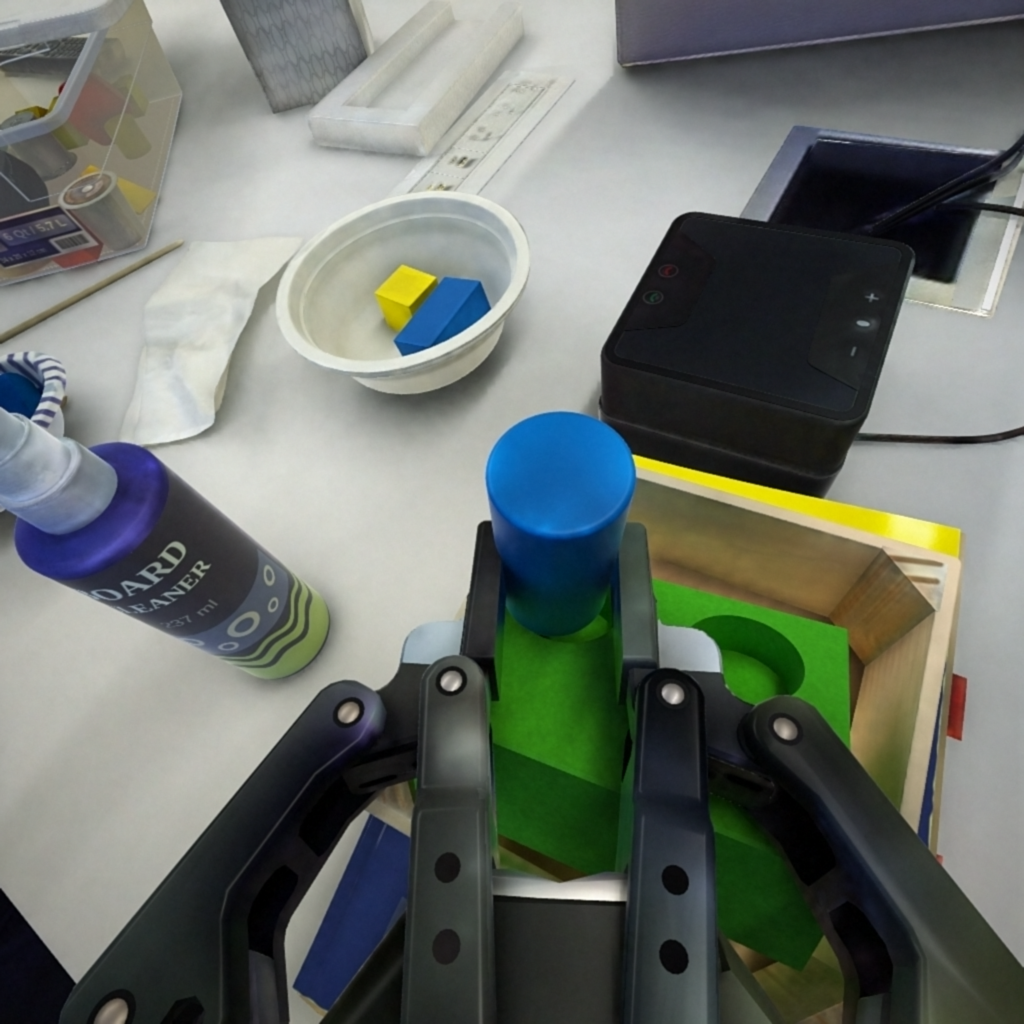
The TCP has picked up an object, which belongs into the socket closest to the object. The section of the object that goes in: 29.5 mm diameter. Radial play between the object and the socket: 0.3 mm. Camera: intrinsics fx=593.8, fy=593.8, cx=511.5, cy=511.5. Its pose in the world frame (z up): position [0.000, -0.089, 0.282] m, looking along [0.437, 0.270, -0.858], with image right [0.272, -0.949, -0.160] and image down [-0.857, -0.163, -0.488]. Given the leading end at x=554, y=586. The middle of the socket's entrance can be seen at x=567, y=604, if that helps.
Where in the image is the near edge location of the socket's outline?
x=566, y=642

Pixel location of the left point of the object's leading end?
x=501, y=583

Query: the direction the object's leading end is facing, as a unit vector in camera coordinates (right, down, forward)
[0.05, 0.49, 0.87]

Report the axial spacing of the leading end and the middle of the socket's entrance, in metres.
0.0068 m

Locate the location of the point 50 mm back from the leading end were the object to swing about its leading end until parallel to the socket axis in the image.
x=560, y=421

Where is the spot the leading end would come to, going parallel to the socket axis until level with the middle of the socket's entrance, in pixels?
x=553, y=605

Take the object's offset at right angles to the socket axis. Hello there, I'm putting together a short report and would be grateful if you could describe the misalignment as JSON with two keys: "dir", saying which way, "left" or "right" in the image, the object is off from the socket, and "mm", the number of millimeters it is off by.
{"dir": "left", "mm": 4.1}

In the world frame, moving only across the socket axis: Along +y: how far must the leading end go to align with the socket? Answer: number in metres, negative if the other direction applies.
-0.0038

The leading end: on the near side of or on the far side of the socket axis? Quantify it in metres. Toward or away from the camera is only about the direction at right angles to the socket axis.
Near side, 0.0007 m

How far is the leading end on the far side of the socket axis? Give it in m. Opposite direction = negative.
-0.0007

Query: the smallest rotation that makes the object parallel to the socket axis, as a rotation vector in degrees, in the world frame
[-6, 27, 3]

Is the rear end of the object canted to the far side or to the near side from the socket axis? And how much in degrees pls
Near side, 27.6 degrees

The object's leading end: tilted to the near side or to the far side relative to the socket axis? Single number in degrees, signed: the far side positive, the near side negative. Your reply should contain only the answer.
27.6

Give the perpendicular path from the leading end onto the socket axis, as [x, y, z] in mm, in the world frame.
[1.4, -3.8, -0.8]
